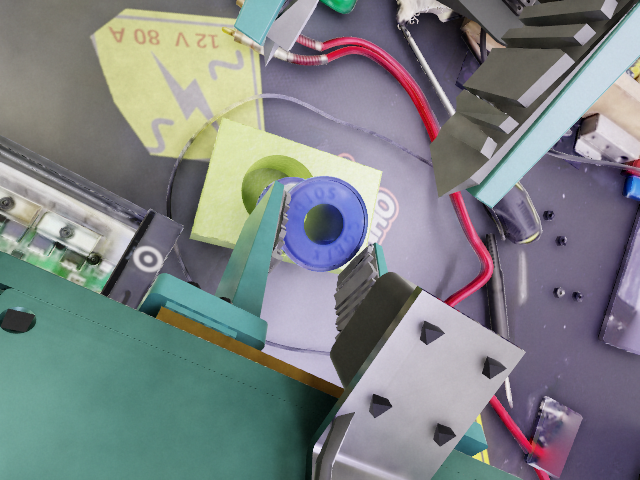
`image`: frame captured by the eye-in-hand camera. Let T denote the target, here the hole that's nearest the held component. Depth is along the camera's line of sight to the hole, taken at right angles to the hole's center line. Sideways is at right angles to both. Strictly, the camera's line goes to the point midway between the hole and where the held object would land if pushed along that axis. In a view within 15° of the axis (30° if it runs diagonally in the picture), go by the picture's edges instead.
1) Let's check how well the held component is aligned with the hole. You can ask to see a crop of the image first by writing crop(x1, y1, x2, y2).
crop(210, 140, 400, 330)
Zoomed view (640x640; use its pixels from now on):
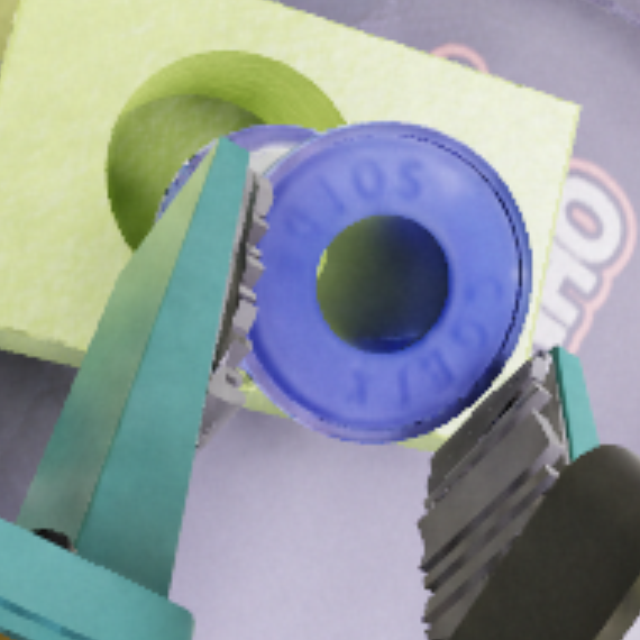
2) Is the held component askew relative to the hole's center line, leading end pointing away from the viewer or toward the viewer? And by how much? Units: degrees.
away, 7°
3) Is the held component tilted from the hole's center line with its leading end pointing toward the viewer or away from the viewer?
away
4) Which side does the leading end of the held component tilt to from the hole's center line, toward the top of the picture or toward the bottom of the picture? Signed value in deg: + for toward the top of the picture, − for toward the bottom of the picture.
10
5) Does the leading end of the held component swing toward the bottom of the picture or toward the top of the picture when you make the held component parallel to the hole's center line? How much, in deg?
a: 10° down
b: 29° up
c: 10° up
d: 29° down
a
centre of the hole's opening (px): (237, 177)
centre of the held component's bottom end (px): (275, 248)
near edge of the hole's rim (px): (125, 241)
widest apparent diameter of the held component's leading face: 248 px
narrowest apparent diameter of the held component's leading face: 240 px
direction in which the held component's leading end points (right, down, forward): [-0.31, -0.15, 0.94]
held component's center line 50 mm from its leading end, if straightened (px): (381, 200)
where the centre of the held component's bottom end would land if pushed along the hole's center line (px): (262, 255)
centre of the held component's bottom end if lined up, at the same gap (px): (250, 168)
